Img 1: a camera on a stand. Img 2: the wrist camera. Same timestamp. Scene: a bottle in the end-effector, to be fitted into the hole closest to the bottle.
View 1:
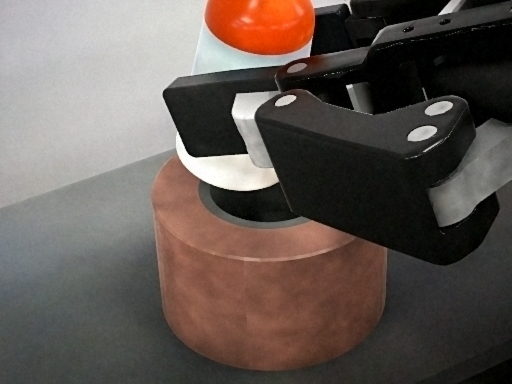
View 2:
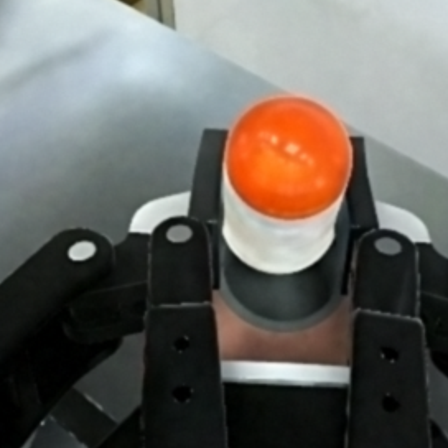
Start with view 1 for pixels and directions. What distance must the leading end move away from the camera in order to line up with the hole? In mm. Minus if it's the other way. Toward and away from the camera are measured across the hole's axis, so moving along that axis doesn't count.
-3.2

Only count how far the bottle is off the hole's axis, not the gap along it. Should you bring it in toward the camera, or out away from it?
In toward the camera

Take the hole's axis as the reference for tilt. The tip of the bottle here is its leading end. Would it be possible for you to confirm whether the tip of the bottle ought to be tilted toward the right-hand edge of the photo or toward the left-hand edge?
It ought to be tilted toward the right-hand edge.
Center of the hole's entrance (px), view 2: [282, 262]
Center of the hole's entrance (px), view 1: [269, 186]

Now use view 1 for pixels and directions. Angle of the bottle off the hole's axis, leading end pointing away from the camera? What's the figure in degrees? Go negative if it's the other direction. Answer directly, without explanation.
+8

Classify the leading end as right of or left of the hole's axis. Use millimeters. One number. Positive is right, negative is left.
-9.8

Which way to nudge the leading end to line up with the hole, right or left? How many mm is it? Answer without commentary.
Right, 9.8 mm
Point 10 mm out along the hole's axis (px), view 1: [268, 157]
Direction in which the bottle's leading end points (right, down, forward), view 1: [-0.15, 0.73, 0.67]
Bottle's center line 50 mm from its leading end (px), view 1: [261, 9]
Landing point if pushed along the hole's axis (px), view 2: [276, 232]
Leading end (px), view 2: [278, 216]
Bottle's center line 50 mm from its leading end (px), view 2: [289, 152]
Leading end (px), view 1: [234, 153]
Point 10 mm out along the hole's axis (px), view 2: [284, 247]
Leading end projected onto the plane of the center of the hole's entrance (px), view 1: [236, 181]
